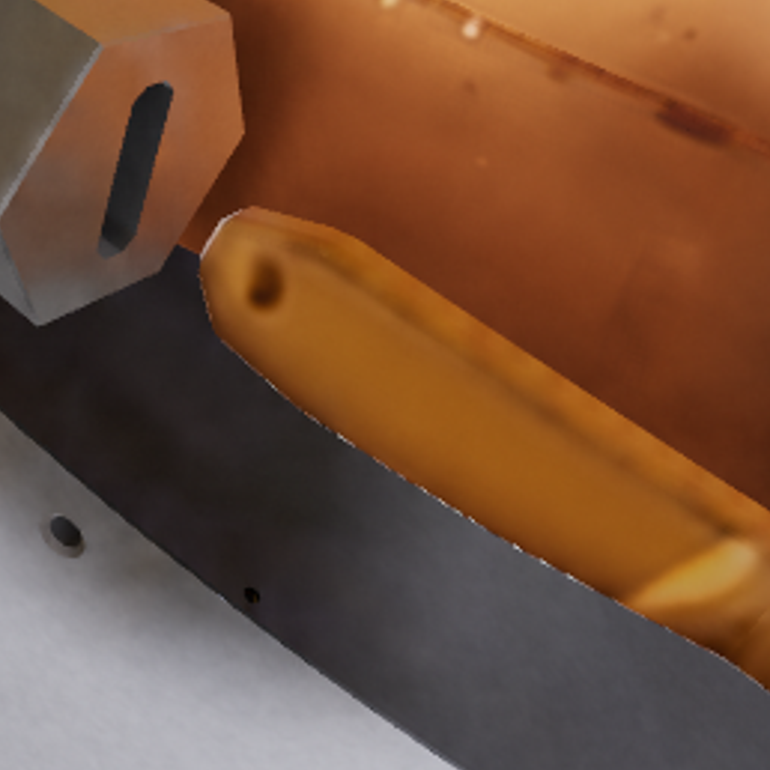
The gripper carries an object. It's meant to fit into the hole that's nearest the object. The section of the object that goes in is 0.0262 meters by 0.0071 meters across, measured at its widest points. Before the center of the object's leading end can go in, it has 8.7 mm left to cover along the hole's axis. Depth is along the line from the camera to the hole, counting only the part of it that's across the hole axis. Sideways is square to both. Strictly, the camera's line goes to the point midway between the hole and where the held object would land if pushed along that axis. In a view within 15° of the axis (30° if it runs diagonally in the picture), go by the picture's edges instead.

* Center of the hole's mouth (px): (133, 173)
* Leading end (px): (209, 244)
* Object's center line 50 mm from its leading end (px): (512, 450)
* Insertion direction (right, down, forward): [-0.81, -0.46, 0.37]
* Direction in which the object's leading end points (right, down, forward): [-0.80, -0.47, 0.37]
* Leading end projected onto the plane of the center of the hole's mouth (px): (164, 212)
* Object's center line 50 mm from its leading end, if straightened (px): (514, 447)

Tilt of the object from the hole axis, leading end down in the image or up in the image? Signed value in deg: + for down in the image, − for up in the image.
-1

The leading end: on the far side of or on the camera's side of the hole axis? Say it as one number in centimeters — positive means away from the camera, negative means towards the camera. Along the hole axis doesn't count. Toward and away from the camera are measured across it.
1.30
